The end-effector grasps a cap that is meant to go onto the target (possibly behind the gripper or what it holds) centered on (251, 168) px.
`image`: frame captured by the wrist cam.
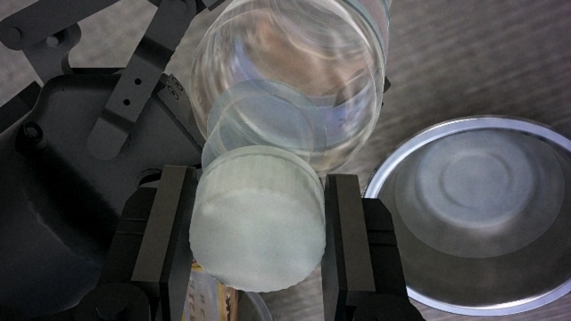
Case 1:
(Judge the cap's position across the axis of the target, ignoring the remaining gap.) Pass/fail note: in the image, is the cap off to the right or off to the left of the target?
Off to the right
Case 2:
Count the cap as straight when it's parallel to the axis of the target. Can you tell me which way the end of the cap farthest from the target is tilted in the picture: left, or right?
Right
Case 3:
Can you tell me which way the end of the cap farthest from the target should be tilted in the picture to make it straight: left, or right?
Left
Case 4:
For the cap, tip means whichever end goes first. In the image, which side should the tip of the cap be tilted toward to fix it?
Right
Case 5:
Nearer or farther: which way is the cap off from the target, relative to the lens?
Farther
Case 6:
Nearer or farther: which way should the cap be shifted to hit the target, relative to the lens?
Nearer
